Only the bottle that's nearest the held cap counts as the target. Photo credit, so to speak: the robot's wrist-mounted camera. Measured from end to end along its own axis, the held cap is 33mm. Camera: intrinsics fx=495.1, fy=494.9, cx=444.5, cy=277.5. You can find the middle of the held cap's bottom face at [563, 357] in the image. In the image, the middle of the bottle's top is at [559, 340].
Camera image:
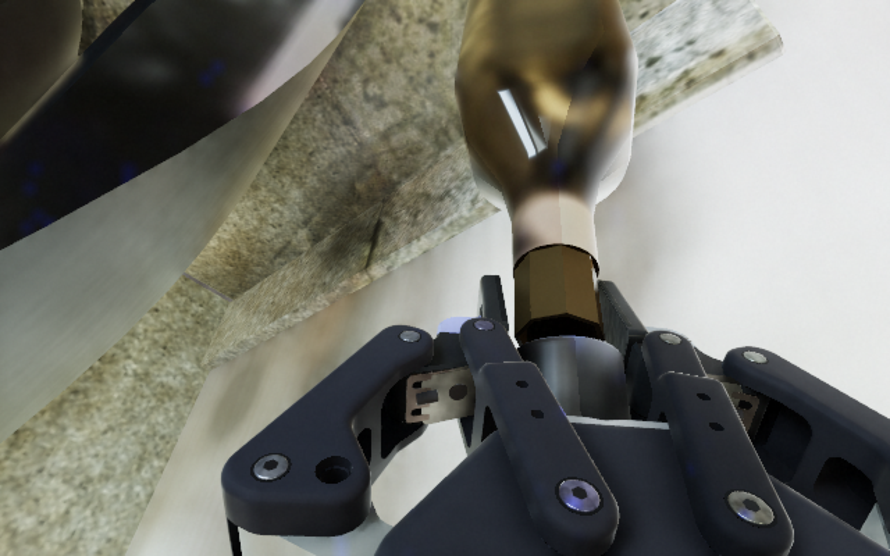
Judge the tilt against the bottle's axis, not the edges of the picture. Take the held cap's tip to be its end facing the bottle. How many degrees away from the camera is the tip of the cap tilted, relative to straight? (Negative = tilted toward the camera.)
-9°
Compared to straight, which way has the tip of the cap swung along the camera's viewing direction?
Toward the camera
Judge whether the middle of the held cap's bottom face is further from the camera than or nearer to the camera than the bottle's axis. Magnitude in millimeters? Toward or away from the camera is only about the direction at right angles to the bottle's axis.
0 mm
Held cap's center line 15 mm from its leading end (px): [567, 410]
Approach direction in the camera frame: [0.10, -0.76, 0.65]
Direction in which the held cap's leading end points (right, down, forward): [0.07, -0.85, 0.53]
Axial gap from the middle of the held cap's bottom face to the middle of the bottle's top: 6 mm
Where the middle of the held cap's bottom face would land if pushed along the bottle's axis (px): [562, 340]
